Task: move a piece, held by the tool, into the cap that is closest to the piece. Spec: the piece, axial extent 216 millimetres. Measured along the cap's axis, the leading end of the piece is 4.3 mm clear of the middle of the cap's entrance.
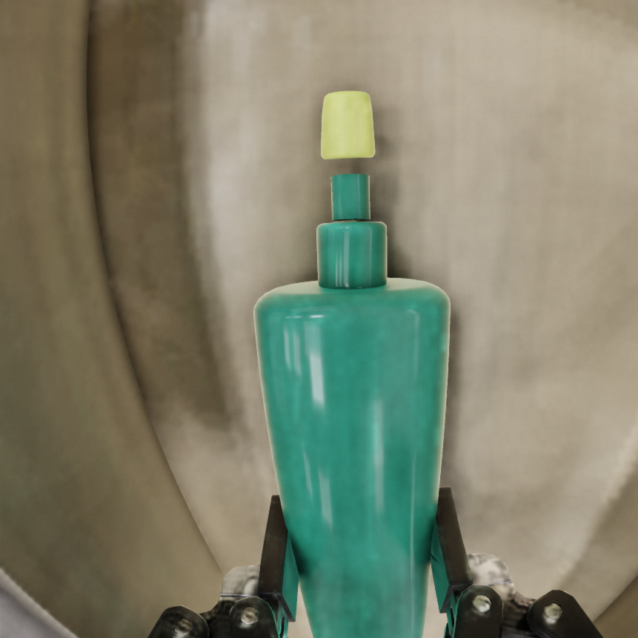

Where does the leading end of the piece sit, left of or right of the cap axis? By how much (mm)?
0 mm
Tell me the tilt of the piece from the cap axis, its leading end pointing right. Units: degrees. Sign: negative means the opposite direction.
0
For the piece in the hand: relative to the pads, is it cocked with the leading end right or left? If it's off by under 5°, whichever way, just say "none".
none
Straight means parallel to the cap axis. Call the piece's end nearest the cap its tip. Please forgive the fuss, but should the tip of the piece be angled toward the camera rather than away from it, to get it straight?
Yes
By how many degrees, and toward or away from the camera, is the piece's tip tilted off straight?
11 degrees, away from the camera.
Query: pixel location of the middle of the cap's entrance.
(348, 157)
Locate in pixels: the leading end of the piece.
(350, 176)
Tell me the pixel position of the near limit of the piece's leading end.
(350, 173)
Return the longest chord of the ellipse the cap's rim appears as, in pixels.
44 px
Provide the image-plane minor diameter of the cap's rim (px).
1 px
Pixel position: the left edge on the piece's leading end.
(330, 177)
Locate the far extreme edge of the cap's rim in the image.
(348, 157)
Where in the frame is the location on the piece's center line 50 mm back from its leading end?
(356, 382)
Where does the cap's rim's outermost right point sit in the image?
(370, 157)
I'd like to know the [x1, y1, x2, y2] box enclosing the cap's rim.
[326, 157, 370, 158]
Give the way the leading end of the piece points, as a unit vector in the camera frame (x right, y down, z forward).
[-0.02, -0.94, -0.35]
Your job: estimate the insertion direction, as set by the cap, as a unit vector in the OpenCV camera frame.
[-0.01, -0.85, -0.52]
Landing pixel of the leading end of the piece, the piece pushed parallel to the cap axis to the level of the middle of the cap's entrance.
(349, 157)
